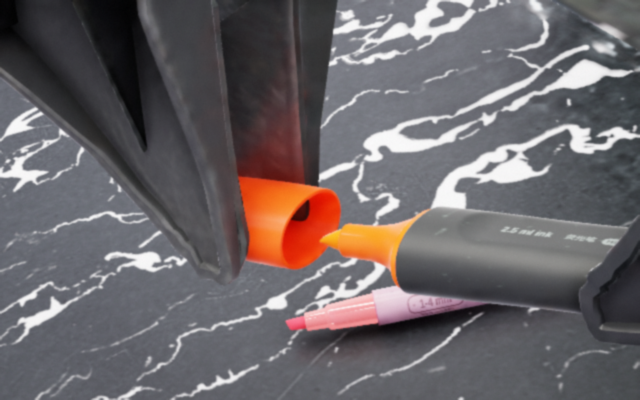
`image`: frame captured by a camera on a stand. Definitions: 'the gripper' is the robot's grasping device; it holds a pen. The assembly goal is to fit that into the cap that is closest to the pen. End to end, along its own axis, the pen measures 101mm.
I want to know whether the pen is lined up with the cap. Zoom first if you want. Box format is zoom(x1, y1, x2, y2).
zoom(230, 100, 480, 350)
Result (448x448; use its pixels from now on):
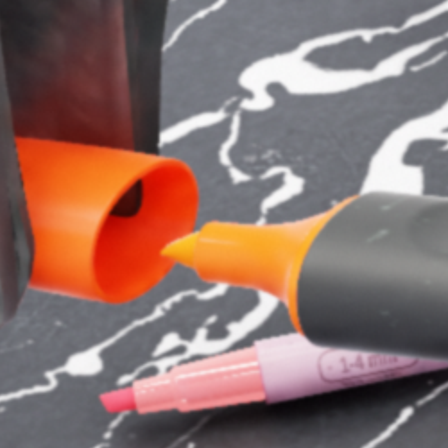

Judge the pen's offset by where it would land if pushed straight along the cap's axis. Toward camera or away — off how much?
3 mm toward the camera.

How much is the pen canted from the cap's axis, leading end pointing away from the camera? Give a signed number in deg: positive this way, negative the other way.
1

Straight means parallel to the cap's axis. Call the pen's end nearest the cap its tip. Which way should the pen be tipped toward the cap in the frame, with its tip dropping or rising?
rising

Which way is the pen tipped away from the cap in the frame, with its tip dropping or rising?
dropping

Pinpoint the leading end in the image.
x=167, y=247

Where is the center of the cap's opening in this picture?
x=145, y=230

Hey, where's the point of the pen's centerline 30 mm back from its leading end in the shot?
x=369, y=270

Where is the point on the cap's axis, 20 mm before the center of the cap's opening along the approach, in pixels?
x=276, y=254

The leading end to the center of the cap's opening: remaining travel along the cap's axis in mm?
6 mm

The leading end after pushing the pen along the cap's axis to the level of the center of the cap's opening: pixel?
x=130, y=240

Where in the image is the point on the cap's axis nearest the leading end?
x=182, y=237

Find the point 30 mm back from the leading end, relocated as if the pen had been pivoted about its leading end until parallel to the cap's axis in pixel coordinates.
x=369, y=283

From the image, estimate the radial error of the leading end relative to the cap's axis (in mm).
4 mm
